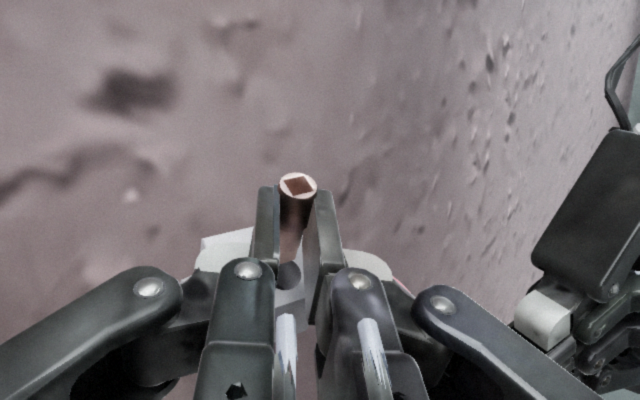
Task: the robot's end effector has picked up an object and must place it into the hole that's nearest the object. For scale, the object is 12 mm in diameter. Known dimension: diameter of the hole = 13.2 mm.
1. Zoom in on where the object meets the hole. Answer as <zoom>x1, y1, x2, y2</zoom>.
<zoom>190, 160, 350, 320</zoom>
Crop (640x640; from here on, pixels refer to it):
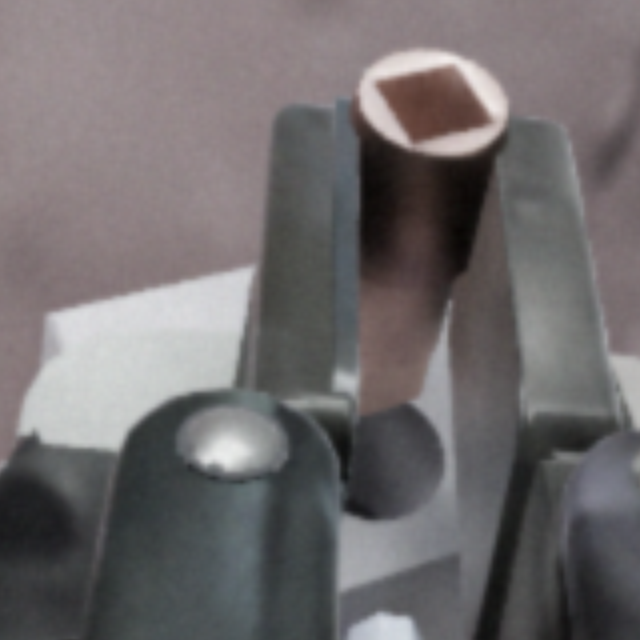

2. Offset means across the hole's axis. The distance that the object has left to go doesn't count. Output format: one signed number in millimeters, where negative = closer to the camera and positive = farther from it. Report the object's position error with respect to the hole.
2.2

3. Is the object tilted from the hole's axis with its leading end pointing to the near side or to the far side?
near side

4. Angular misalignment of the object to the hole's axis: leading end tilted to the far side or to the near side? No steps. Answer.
near side

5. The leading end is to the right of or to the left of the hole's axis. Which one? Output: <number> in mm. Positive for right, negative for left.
-2.2

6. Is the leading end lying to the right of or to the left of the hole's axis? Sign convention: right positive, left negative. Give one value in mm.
-2.2

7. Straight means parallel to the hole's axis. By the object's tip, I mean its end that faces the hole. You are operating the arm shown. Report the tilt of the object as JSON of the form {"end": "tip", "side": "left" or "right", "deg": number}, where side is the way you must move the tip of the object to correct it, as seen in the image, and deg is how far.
{"end": "tip", "side": "left", "deg": 6}

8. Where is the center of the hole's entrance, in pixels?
(373, 453)

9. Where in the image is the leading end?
(375, 382)

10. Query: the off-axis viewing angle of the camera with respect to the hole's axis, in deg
31

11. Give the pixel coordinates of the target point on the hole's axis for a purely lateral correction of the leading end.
(391, 412)

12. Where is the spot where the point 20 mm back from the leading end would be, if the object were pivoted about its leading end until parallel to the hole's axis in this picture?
(428, 249)

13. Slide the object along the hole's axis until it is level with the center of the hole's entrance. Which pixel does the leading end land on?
(358, 424)
